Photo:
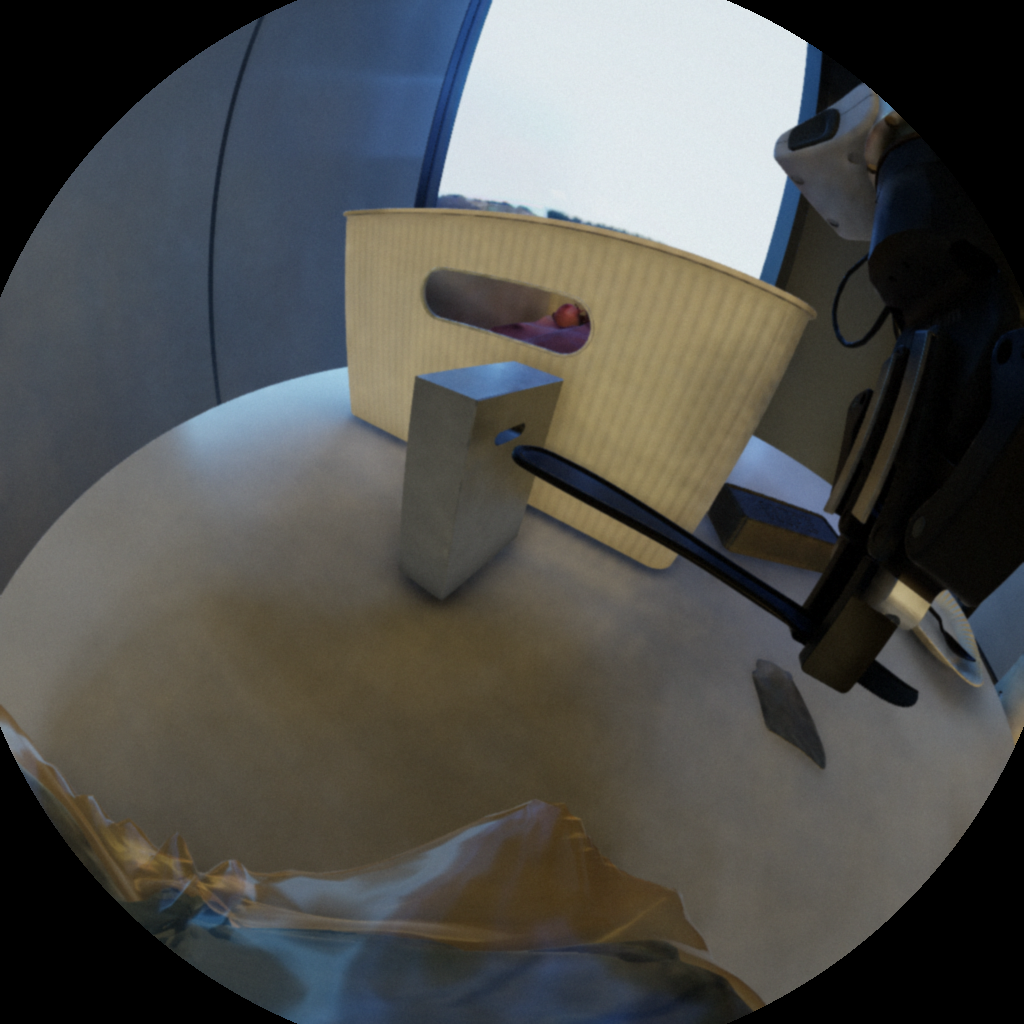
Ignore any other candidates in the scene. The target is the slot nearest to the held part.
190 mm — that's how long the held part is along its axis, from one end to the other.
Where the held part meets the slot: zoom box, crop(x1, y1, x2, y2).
crop(410, 310, 710, 610)
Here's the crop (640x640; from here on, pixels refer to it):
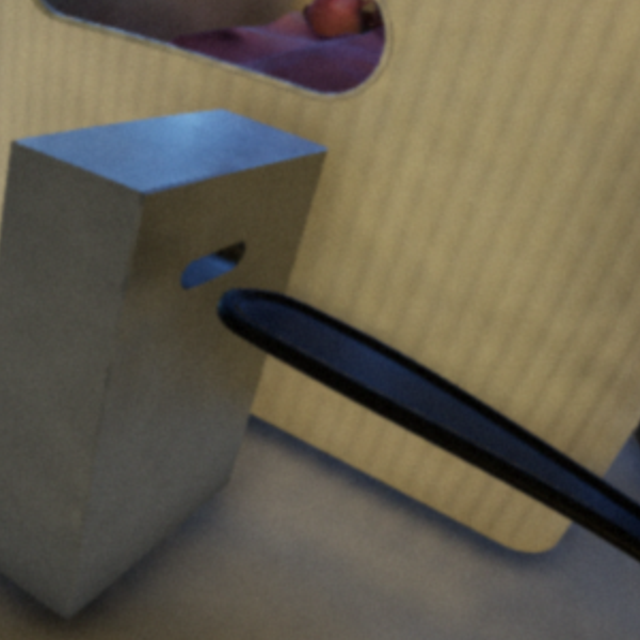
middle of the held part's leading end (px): (227, 295)
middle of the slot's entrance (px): (214, 265)
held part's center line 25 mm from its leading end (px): (352, 366)
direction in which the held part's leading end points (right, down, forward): [-0.79, -0.50, 0.36]
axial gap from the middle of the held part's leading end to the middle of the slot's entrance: 7.1 mm
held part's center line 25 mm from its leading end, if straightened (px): (358, 359)
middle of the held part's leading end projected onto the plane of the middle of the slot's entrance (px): (192, 279)
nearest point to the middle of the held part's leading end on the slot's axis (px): (248, 280)

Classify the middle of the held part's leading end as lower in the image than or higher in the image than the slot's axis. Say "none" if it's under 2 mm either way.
lower

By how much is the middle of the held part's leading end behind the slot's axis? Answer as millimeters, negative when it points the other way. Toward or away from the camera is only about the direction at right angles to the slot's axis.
-5.7

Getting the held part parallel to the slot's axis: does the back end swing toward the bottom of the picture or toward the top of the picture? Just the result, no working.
up

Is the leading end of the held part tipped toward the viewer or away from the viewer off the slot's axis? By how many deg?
2 deg away

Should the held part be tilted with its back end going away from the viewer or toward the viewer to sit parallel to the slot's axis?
away
